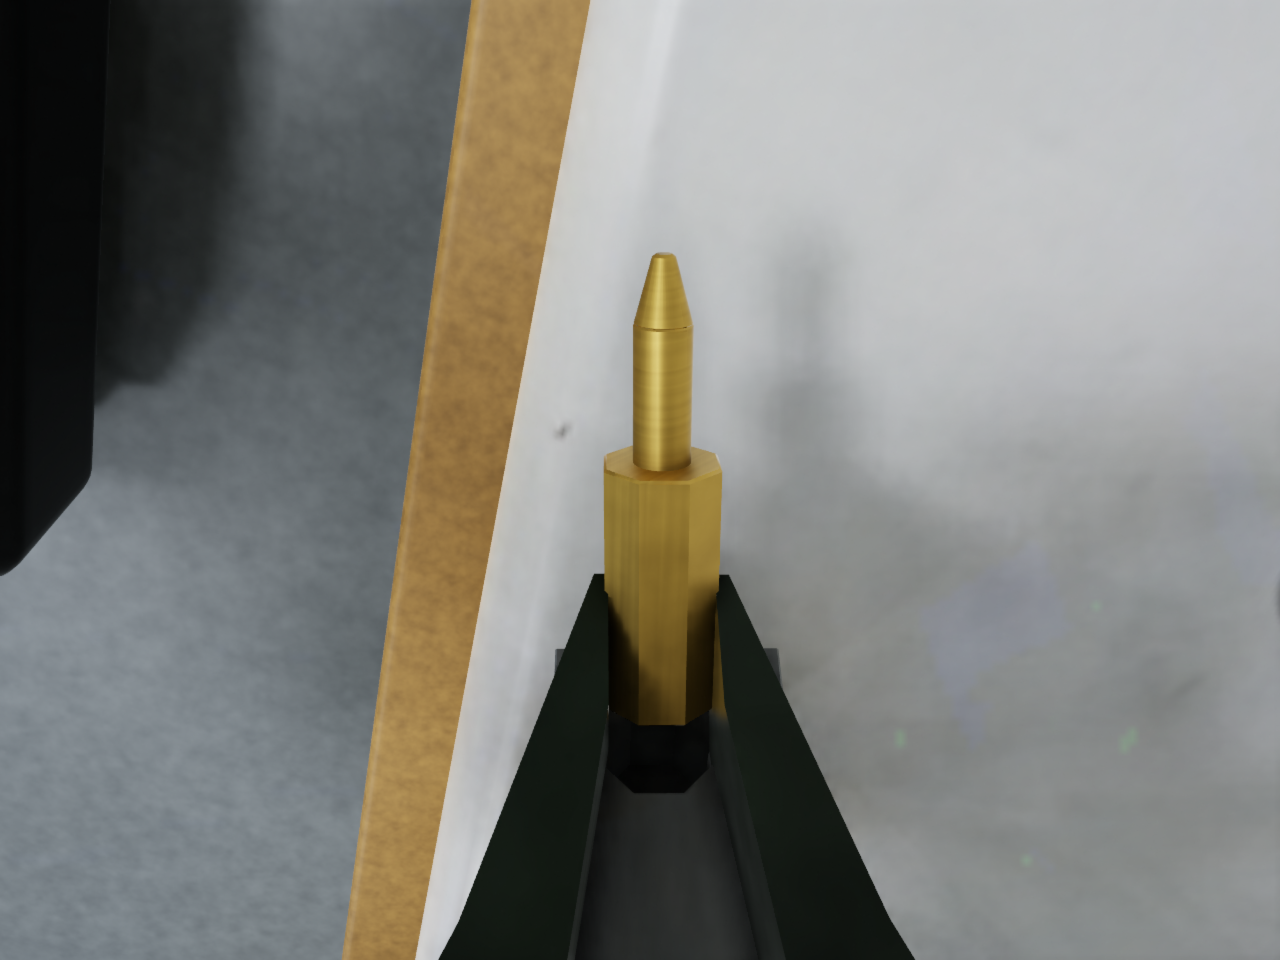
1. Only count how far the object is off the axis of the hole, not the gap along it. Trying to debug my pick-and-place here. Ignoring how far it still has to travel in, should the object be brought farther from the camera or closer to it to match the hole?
Closer
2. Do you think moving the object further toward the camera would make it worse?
No
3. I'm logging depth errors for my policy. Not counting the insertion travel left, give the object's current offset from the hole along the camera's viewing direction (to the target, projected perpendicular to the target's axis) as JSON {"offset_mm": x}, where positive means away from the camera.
{"offset_mm": 2.9}
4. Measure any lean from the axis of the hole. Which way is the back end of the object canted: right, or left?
It's canted left.
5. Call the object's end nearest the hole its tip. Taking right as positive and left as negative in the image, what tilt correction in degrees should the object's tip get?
-3.0°
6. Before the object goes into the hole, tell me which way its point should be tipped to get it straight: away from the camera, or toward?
Away
